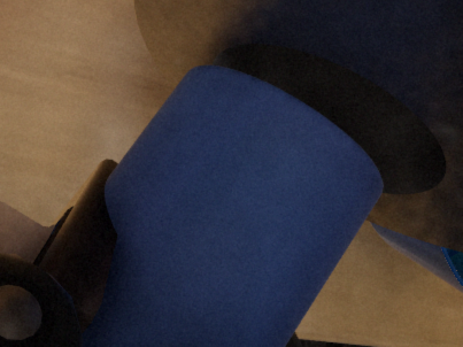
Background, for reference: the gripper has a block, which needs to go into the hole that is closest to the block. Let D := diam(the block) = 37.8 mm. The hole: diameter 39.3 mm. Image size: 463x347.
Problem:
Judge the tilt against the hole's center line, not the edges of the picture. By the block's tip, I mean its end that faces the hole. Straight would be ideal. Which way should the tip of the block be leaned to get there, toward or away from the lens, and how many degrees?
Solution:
Away from the lens, 5°

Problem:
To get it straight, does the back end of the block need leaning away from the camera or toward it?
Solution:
Toward the camera

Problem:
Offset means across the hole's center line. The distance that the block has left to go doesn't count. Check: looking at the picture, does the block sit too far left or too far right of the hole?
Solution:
Too far left

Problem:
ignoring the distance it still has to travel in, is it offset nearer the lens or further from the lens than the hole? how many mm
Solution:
further from the lens, 1.9 mm

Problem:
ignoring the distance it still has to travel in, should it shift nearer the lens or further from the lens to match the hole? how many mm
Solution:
nearer the lens, 1.9 mm
